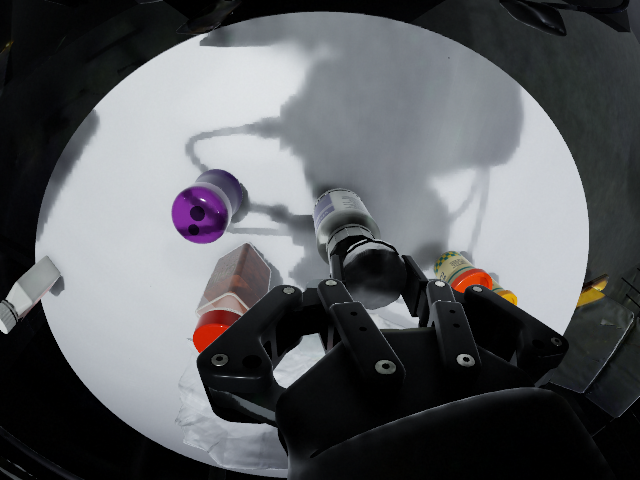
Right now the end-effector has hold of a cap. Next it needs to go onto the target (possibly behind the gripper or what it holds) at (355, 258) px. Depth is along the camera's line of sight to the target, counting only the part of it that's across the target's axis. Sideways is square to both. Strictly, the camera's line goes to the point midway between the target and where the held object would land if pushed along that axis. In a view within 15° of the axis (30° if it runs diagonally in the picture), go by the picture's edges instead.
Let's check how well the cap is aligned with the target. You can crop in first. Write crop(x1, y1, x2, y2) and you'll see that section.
crop(290, 200, 430, 340)
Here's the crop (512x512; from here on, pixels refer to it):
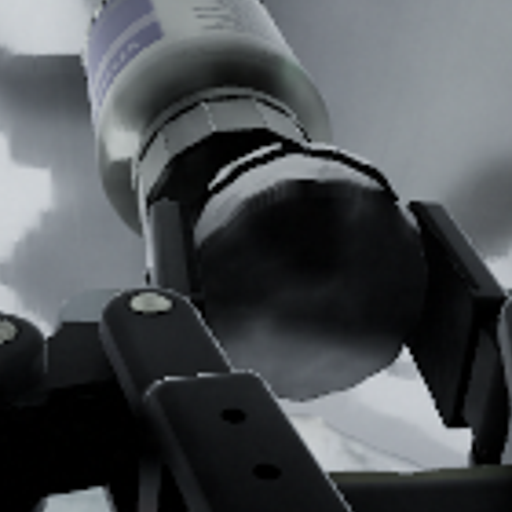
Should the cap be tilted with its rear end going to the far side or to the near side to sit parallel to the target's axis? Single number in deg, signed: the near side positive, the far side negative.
-10.6
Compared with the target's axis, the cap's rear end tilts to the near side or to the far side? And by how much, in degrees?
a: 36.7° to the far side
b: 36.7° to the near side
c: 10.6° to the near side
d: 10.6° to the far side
c
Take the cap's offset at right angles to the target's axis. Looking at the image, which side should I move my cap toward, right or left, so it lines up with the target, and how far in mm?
Left, 6.3 mm
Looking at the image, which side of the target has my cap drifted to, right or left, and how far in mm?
Right, 6.3 mm
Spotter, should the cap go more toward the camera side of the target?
Yes
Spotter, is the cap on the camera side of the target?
No
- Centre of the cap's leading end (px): (295, 256)
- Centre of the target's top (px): (238, 213)
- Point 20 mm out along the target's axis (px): (261, 277)
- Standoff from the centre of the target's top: 0.0131 m
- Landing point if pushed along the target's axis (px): (278, 216)
